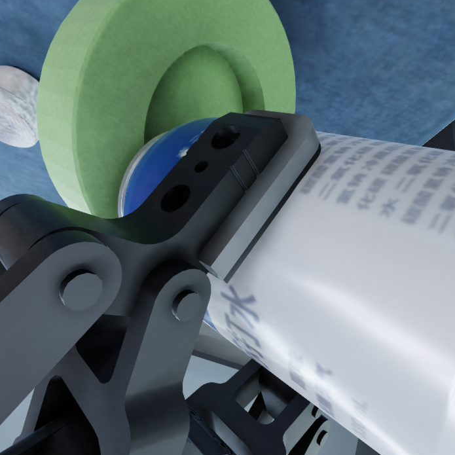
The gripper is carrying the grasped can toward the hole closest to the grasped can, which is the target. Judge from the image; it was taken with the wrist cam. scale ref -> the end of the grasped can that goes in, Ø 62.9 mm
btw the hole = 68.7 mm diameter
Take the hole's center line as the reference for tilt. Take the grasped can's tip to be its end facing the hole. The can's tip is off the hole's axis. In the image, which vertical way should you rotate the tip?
Up
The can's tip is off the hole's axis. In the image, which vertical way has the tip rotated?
Down
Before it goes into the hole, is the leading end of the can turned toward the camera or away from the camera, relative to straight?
away
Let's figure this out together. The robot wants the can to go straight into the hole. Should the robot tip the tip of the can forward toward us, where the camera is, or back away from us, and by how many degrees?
Forward toward us, 4 degrees.
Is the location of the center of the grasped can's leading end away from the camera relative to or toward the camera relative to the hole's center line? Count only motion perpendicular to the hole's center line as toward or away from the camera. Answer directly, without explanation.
Toward
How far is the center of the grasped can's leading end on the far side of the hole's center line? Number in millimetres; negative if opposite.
-12
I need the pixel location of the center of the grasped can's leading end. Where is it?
(179, 197)
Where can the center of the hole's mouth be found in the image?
(213, 133)
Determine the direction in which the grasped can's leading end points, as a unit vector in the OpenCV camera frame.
[-0.67, -0.28, 0.68]
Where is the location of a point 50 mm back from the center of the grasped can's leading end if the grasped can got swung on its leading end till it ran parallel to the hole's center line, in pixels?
(282, 243)
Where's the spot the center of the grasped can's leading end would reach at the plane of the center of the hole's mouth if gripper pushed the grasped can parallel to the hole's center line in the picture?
(171, 193)
